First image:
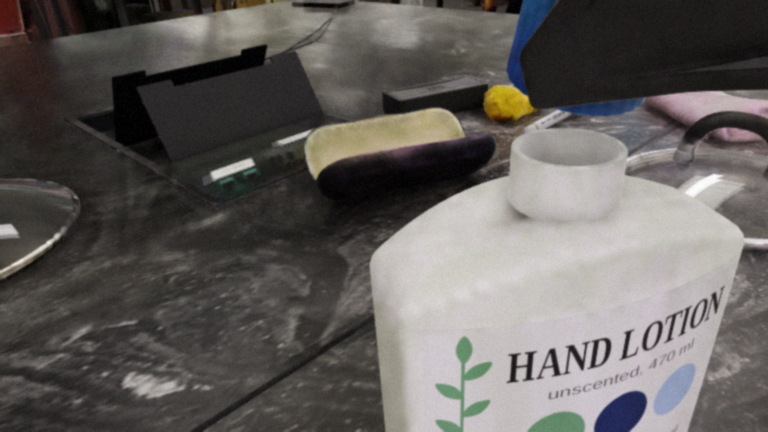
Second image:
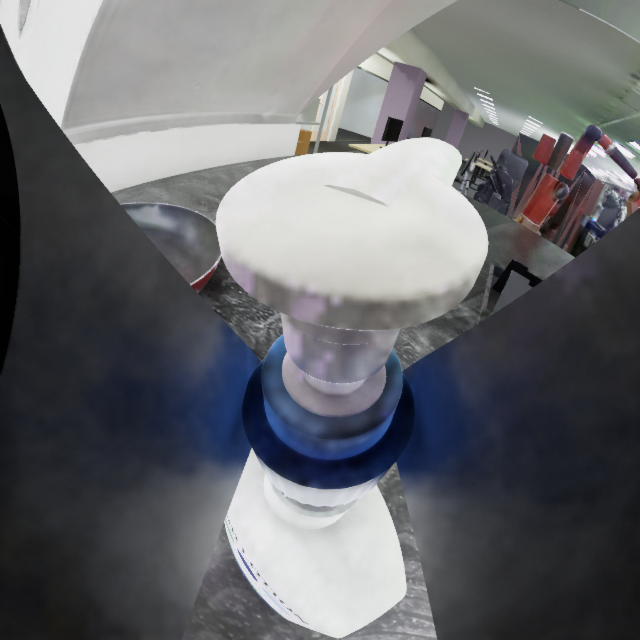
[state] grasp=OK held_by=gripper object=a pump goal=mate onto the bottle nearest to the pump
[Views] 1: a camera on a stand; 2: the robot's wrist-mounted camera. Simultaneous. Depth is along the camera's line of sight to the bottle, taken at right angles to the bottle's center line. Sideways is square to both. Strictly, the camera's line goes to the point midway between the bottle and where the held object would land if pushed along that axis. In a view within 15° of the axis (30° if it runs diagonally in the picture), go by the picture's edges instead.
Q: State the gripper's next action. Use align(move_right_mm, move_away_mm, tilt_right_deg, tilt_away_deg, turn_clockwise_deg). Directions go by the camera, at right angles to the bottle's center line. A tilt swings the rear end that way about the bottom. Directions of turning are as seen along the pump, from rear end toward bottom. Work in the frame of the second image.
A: align(1.7, 0.4, 6, 13, 0)
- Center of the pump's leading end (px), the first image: (574, 82)
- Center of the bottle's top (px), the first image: (568, 146)
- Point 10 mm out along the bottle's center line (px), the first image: (572, 104)
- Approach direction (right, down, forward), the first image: [0.05, 0.88, 0.47]
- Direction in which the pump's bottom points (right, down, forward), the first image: [-0.07, 0.76, 0.65]
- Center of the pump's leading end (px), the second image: (325, 441)
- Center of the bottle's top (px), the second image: (317, 470)
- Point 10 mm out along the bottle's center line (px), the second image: (326, 454)
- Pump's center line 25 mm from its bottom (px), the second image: (332, 389)
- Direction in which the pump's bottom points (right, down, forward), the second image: [-0.03, 0.65, 0.76]
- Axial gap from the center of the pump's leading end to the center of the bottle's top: 15.6 mm
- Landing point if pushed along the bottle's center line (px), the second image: (311, 469)
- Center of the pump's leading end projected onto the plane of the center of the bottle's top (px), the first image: (567, 148)
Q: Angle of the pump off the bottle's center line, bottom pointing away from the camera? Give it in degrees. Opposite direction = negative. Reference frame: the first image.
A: 10
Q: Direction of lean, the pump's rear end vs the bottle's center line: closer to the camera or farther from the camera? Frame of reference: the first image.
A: Closer
